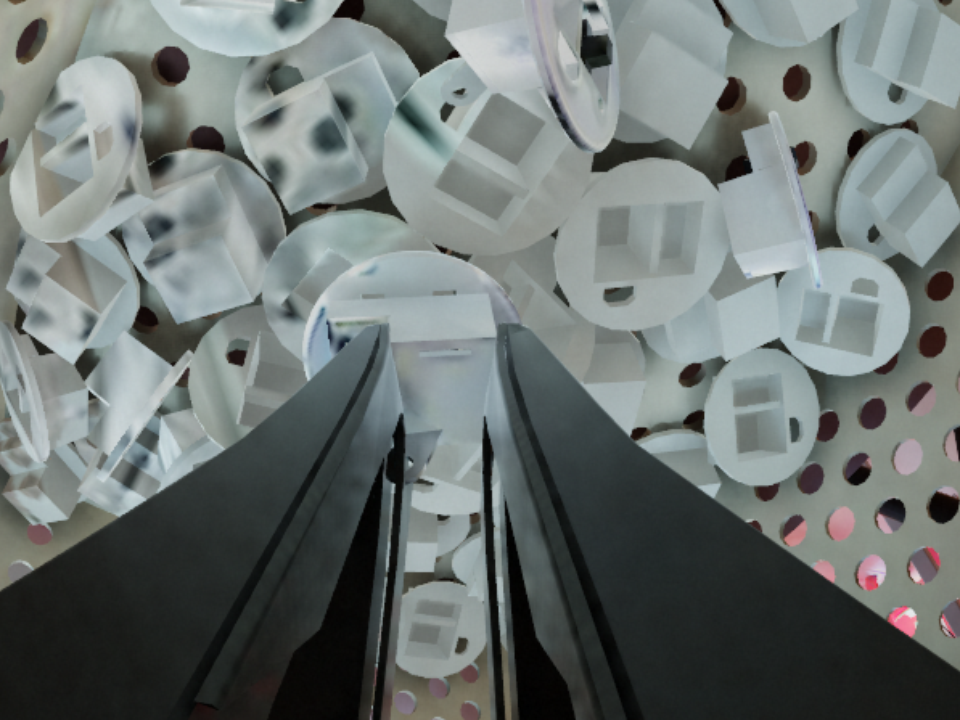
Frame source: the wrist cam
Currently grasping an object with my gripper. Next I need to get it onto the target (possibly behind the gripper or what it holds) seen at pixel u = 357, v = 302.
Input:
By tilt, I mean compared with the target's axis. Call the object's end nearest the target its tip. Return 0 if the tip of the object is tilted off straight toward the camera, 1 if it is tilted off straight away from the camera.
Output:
1
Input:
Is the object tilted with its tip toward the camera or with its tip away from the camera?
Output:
It's tilted 8° with its tip away from the camera.
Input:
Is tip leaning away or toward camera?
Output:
away
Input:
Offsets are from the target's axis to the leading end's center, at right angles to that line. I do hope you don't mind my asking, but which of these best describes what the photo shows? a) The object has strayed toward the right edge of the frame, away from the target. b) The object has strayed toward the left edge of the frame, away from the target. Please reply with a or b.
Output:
a
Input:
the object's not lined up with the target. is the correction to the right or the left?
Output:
to the left
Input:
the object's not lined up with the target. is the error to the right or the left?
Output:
to the right
